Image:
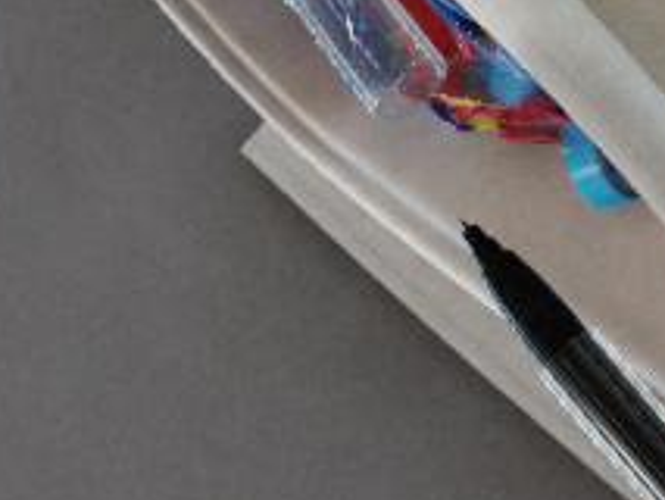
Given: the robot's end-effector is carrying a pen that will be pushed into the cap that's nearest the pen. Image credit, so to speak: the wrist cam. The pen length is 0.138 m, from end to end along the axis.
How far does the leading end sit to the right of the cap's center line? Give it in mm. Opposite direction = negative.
-4.4
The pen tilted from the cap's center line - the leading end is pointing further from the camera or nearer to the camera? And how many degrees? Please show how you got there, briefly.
If it were straight, the pen would be seen about 71° from end-on
It's seen about 71° from end-on
Its back end leans 71 - 71 = 0°
Answer: 0 deg
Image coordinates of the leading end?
[459, 217]
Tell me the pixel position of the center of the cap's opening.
[411, 90]
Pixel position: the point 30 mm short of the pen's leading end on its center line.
[628, 423]
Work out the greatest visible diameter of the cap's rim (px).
73 px
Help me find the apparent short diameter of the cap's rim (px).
30 px
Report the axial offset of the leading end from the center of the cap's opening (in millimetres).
16.2 mm
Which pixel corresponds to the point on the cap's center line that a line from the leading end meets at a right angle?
[490, 191]
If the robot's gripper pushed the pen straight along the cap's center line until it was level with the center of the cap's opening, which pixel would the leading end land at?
[381, 115]
